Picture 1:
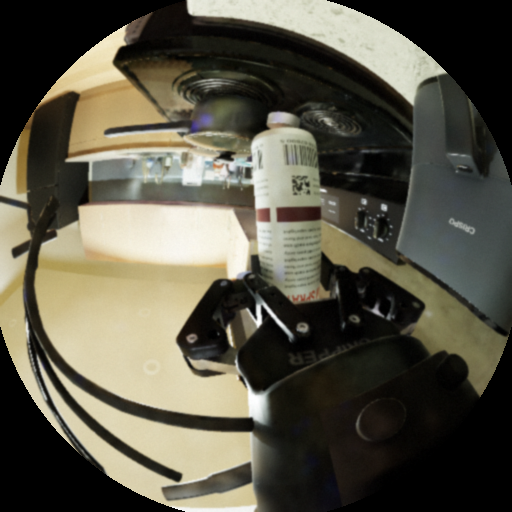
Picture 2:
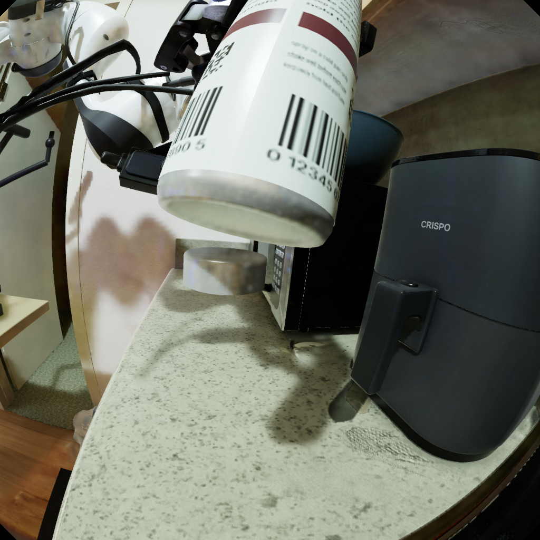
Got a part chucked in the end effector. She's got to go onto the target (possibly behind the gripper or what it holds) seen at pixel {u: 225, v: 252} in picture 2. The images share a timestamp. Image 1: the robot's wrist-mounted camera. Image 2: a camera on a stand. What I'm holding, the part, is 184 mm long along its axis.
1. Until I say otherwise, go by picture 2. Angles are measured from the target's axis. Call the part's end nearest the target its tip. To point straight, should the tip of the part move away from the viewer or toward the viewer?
away
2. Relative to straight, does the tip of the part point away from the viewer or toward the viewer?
toward
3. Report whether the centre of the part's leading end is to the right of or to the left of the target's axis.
right
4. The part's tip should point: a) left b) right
b
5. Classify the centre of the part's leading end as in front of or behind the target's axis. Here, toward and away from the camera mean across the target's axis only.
in front
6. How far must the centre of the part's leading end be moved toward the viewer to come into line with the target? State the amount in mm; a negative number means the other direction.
-3.5
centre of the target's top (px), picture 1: [282, 128]
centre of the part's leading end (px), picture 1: [283, 139]
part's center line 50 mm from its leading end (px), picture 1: [287, 196]
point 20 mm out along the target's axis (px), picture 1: [278, 150]
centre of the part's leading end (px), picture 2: [239, 227]
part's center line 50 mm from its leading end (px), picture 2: [277, 95]
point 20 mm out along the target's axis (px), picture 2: [231, 188]
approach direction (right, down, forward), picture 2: [-0.11, 0.97, 0.21]
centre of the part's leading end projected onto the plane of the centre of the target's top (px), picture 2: [237, 255]
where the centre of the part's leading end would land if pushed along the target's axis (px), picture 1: [284, 130]
